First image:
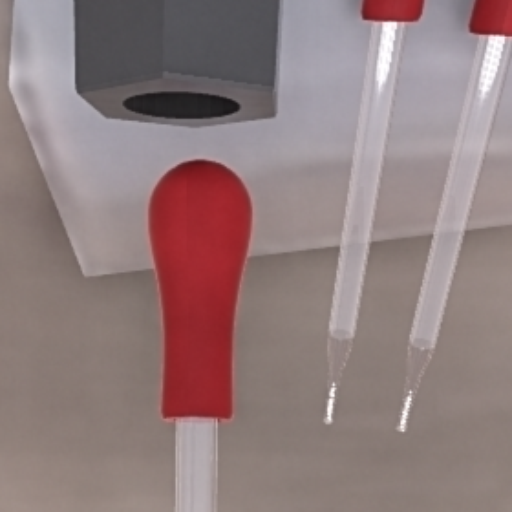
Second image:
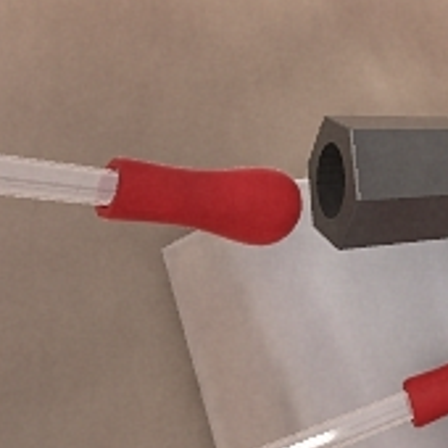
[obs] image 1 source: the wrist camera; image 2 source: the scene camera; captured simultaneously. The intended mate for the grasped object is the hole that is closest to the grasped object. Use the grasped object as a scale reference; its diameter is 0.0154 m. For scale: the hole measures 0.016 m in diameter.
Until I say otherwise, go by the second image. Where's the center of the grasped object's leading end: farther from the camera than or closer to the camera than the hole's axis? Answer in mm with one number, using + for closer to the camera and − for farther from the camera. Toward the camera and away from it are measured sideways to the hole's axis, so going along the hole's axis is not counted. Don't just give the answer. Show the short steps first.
The second image: leading end at x=295, y=210, hole at x=330, y=180
The first image: leading end at x=200, y=165, hole at x=181, y=106
Let g be the gap along the axis, d the offset away from the second image's camera, and s the offset downward in the second image
s ≈ 5.8 mm
In the second image it looks 7.2 mm out along the axis: 0.93 g + 0.37 d - 0.01 s = 7.2
In the first image it looks 3.0 mm across the axis (right is positive): -0.55 d + 0.83 s = 3.0
Solving: g = 6.5 mm, d = 3.3 mm
Answer: -3.3
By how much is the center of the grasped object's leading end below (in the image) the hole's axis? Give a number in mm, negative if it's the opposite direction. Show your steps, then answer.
Leading end at x=295, y=210, hole at x=330, y=180
Gap along the axis ≈ 6.5 mm
Pushed straight in, it lands at x=324, y=208
Its miss has a component of 27.5 px down in the image
Scale that way ≈ 4.75 px/mm
Offset = 27.5 / 4.75 = 5.8 mm
Answer: 5.8
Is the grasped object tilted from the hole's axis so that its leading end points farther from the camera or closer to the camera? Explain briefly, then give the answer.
If it were straight, the grasped object would be seen about 71° from end-on
It's seen about 56° from end-on
Its rear end leans 71 - 56 = 15° closer to the camera, so its leading end points farther from the camera
Answer: farther
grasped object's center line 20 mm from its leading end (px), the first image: x=198, y=300
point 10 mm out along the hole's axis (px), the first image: x=180, y=185
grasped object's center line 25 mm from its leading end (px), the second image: x=180, y=196
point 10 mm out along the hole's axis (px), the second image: x=283, y=182
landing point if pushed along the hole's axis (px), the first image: x=202, y=116
